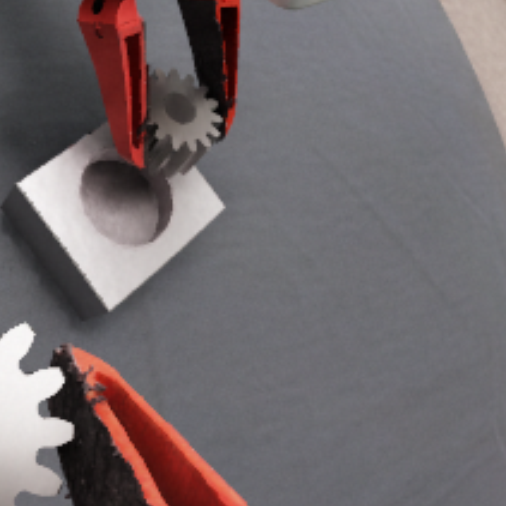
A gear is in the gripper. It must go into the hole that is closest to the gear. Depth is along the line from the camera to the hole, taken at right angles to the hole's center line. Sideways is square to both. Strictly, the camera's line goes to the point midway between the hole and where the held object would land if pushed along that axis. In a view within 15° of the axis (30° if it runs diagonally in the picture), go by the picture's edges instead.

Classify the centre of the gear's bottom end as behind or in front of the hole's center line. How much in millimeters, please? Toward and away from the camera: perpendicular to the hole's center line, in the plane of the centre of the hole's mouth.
Behind, 26.6 mm
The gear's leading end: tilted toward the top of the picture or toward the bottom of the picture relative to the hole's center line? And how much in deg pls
Down, 6°
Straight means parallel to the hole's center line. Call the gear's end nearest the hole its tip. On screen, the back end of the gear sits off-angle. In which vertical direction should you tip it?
Down
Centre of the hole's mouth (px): (127,195)
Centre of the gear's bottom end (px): (157,137)
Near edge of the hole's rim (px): (93,226)
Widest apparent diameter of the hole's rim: 104 px
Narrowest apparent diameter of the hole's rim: 88 px
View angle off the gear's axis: 39°
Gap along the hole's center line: 10.2 mm
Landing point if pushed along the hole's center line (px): (148,146)
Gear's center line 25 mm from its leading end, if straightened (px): (182,113)
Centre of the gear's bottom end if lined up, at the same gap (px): (137,187)
